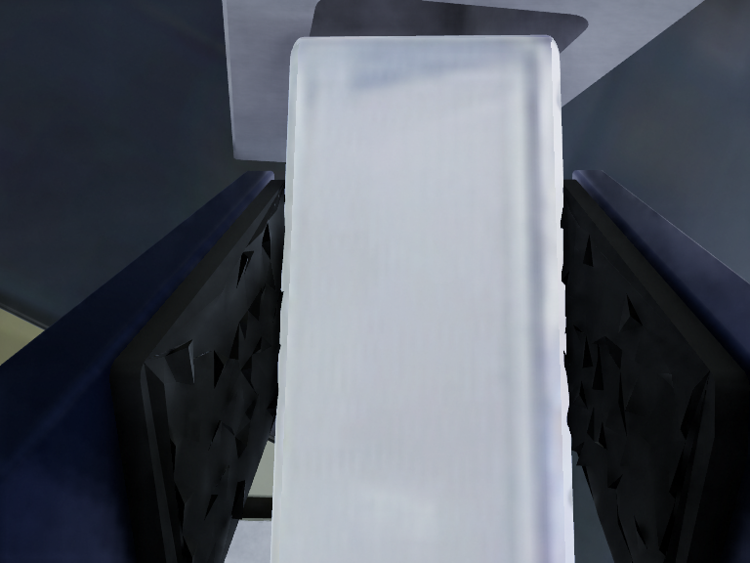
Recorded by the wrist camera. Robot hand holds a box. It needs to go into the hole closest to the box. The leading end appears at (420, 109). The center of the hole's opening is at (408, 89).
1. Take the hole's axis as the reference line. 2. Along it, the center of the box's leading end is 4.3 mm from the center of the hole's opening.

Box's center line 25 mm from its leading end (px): (419, 258)
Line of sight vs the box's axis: 67°
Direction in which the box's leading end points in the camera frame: [0.02, -0.99, 0.15]
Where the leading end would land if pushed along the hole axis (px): (421, 84)
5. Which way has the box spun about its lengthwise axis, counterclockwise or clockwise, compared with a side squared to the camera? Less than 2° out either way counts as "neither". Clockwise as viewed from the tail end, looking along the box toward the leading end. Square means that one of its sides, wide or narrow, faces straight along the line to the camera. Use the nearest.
neither
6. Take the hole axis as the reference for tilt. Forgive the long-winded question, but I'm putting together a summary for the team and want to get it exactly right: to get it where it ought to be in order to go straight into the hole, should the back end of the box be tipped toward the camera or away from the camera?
Away
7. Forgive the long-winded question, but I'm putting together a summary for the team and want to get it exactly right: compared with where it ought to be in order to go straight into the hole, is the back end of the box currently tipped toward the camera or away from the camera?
Toward
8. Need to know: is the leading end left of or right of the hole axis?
Right
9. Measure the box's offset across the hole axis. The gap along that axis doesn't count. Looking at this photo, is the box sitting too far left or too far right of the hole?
It's sitting too far right.
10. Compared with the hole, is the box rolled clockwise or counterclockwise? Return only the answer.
Counterclockwise
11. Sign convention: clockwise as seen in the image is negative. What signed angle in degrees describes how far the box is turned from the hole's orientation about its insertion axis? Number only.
14
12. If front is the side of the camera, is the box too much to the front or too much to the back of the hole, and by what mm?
Too much to the front, 2.3 mm.
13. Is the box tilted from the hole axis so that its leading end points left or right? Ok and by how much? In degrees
0°
